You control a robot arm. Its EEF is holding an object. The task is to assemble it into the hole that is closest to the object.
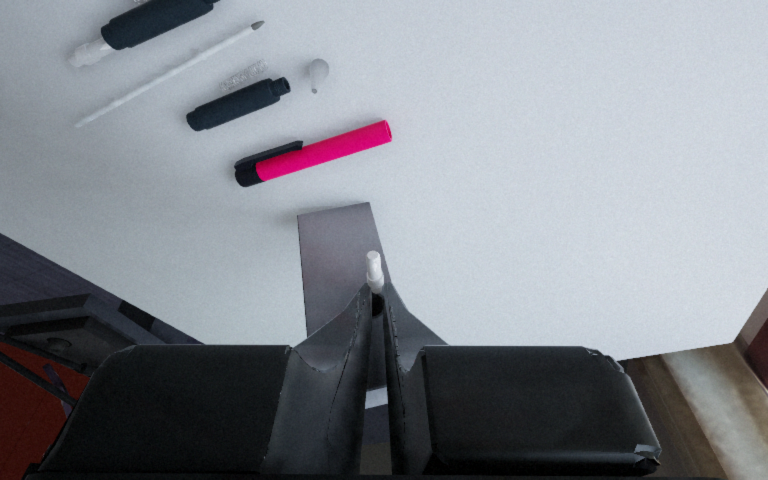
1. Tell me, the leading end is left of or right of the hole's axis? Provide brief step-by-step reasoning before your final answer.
Leading end at [376, 289], hole at [371, 304]
Gap along the axis ≈ 15.7 mm
Pushed straight in, it lands at [379, 309]
Its miss has a component of 7.3 px right
Scale that way ≈ 2.3 px/mm
Offset = 7.3 / 2.3 = 3.2 mm
Answer: Right

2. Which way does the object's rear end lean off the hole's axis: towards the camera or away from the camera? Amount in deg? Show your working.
If it were straight, the object would be seen about 34° from end-on
It's seen about 33° from end-on
Its rear end leans 34 - 33 = 1° towards the camera, so its leading end points away from the camera
Answer: Towards, 1°

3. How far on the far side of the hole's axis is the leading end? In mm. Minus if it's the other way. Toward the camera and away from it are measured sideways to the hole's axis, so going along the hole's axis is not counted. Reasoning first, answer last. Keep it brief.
Leading end at [376, 289], hole at [371, 304]
Gap along the axis ≈ 15.7 mm
Pushed straight in, it lands at [379, 309]
Its miss has a component of 5.4 px towards the camera
Scale that way ≈ 2.0 px/mm
Offset = 5.4 / 2.0 = 2.7 mm
Answer: -2.7

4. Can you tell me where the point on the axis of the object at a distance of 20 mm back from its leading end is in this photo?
[373, 258]

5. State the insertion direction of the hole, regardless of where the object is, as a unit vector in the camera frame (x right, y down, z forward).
[0.05, 0.66, 0.75]

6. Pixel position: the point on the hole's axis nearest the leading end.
[368, 284]

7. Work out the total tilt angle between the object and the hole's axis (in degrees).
0°
